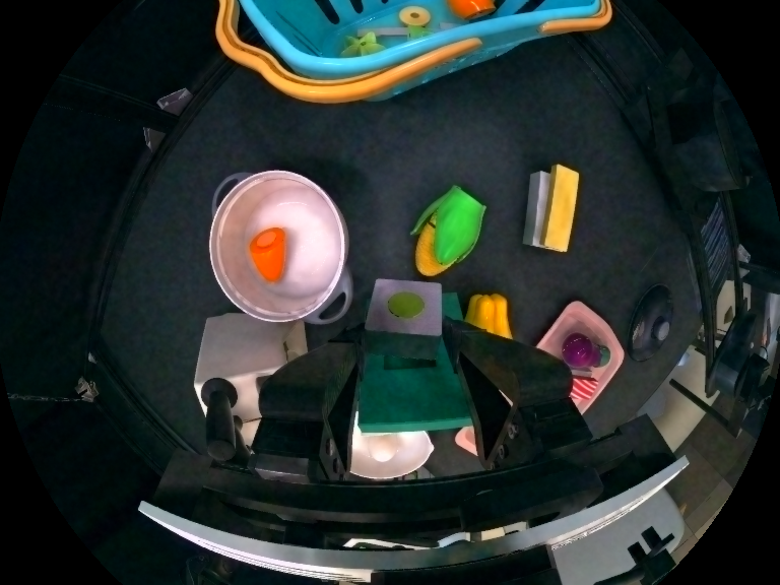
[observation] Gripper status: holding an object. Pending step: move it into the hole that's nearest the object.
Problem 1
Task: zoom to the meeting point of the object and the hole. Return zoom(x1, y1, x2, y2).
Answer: zoom(310, 270, 490, 450)
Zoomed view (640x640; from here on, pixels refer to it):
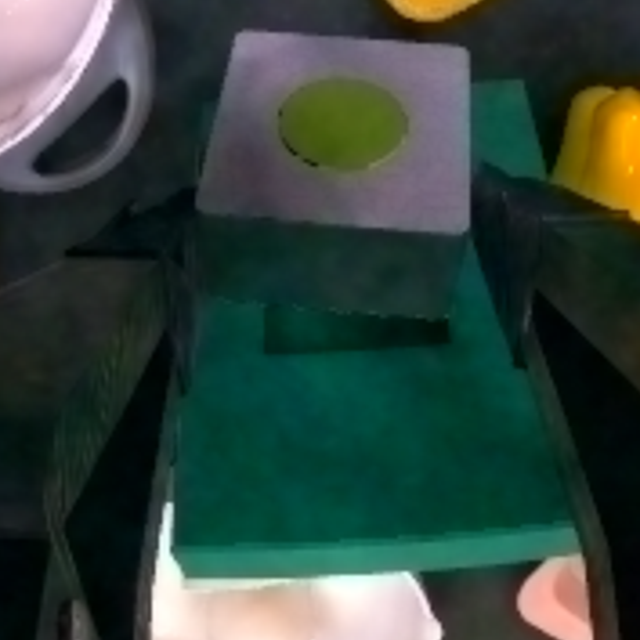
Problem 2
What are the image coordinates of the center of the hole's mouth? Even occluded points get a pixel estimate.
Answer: (352, 268)
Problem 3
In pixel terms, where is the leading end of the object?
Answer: (338, 215)
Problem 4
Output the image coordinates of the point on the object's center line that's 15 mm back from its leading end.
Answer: (341, 151)
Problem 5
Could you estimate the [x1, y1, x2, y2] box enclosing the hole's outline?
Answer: [255, 188, 458, 356]
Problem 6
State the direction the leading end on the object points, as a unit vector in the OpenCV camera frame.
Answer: [0.02, 0.73, 0.69]
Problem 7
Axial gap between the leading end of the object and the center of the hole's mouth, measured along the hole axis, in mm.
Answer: 35.0 mm
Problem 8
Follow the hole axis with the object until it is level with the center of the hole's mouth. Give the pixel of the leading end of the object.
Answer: (347, 332)
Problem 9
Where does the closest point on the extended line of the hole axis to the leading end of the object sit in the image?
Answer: (344, 146)
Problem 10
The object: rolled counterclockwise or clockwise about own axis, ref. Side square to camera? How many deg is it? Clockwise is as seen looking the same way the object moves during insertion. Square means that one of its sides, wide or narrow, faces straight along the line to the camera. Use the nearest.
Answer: 3° clockwise
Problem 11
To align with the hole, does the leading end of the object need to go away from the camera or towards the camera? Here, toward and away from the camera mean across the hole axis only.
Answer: Away
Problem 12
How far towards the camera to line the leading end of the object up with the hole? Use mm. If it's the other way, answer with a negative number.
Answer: -14.8
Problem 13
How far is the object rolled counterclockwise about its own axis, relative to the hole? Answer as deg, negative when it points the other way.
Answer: -8
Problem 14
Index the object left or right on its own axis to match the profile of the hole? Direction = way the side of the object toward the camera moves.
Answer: Right
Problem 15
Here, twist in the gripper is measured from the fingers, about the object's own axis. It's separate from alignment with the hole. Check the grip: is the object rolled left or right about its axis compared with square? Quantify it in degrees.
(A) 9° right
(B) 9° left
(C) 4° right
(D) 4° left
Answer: B
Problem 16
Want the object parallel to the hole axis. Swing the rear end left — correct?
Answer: Yes
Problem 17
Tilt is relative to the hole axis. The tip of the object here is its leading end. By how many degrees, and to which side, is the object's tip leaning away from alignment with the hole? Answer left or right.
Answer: 4 degrees, left
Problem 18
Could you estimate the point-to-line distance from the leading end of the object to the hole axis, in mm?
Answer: 14.9
